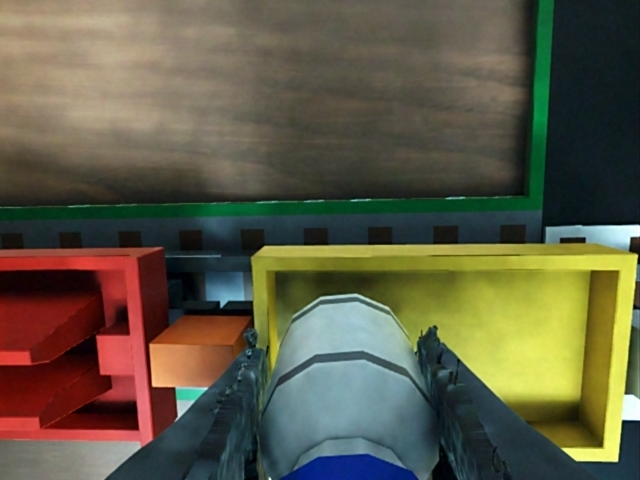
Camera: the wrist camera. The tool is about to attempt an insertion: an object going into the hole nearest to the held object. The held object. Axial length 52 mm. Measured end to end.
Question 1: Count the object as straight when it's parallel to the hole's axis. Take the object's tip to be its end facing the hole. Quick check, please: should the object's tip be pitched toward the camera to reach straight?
No
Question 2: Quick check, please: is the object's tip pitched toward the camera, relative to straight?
Yes
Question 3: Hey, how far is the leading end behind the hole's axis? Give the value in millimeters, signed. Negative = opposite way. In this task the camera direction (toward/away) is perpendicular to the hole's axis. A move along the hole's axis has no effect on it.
-9.6
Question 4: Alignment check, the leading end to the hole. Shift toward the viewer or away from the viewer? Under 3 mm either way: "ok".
away
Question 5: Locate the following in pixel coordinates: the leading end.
(345,353)
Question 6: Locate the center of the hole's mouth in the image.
(436,360)
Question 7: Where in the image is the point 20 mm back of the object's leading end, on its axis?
(346,405)
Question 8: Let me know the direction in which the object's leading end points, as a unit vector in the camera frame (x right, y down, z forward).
[0.04, -0.27, 0.96]
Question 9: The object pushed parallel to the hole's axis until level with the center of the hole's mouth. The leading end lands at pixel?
(345,345)
